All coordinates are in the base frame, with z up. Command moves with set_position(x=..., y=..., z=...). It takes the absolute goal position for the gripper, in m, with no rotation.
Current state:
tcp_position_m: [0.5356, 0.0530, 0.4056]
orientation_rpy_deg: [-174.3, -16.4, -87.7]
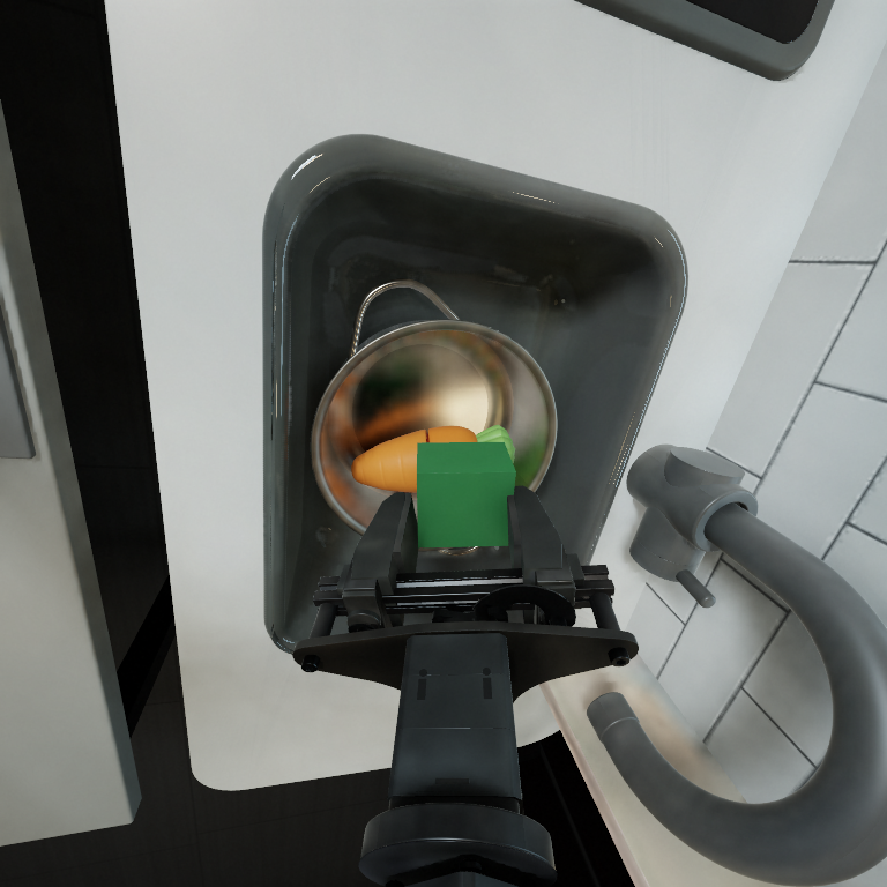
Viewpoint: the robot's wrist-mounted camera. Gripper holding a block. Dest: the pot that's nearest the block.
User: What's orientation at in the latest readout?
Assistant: [-174.3, -16.4, -87.7]
